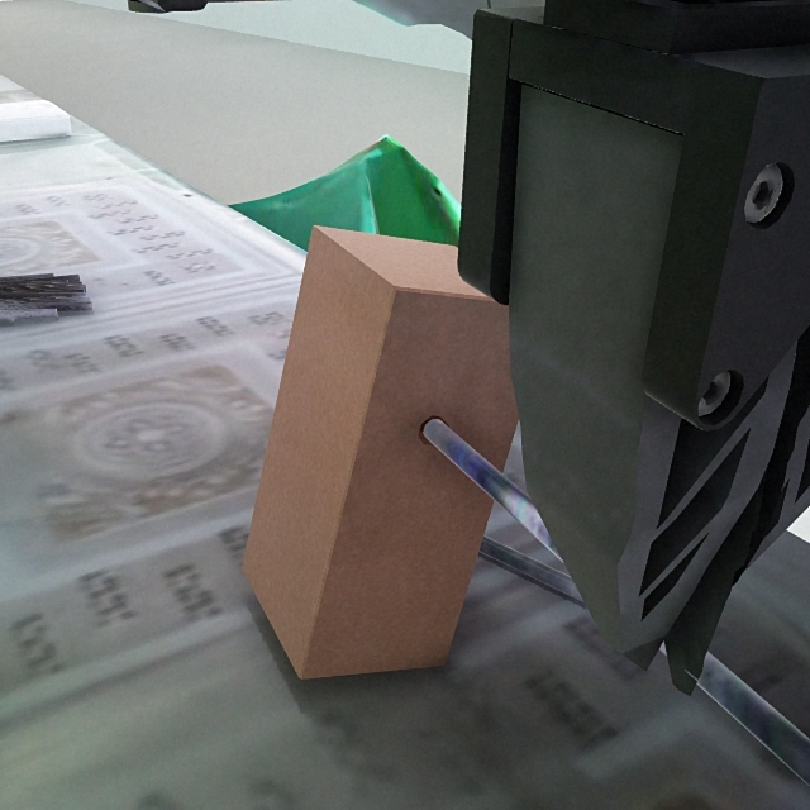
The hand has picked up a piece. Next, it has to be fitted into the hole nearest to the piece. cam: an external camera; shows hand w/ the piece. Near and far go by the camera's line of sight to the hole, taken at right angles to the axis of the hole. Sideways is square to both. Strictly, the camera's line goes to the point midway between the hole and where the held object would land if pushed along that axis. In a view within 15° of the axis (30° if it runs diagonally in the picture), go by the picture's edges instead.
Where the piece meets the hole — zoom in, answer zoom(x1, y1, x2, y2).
zoom(390, 370, 540, 520)
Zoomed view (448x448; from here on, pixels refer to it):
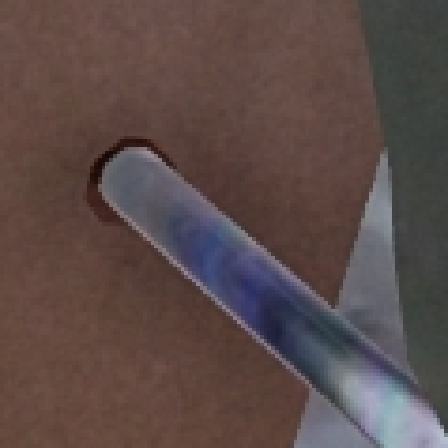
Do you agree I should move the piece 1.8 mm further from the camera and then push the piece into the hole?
No. Swing the piece's tail end 5° nearer to the camera, pivoting on its leading end. Then make that move, and guide it straight in.
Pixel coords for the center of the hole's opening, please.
(130, 181)
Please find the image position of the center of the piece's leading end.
(128, 176)
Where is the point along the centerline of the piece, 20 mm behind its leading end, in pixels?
(288, 318)
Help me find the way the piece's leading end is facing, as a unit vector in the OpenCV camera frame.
[-0.50, -0.44, 0.75]
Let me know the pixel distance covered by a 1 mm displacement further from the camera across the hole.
11.1
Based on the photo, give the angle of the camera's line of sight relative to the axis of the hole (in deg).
38°
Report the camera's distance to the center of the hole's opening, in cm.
20.4 cm
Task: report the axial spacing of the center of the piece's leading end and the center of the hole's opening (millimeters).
1.6 mm
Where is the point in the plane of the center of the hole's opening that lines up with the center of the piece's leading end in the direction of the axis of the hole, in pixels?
(117, 166)
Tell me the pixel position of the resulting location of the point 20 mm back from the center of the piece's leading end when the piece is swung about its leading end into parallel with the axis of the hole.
(266, 310)
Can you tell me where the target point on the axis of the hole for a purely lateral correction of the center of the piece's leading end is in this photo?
(140, 191)
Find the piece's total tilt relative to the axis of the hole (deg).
6°
